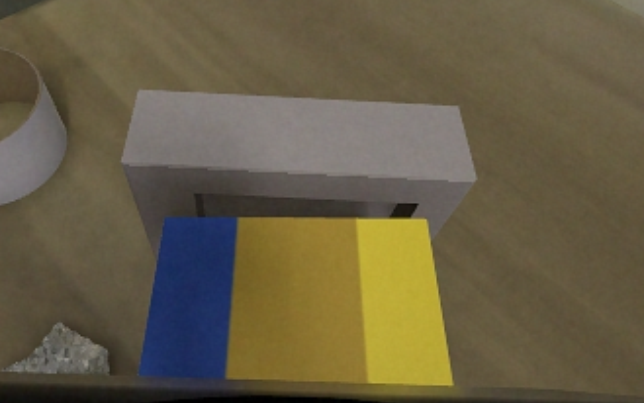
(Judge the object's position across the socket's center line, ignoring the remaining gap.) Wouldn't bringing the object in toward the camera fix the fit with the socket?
No

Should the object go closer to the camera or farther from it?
Farther

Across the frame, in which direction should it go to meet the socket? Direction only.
right

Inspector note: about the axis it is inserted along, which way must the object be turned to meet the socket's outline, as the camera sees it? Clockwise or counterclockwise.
clockwise
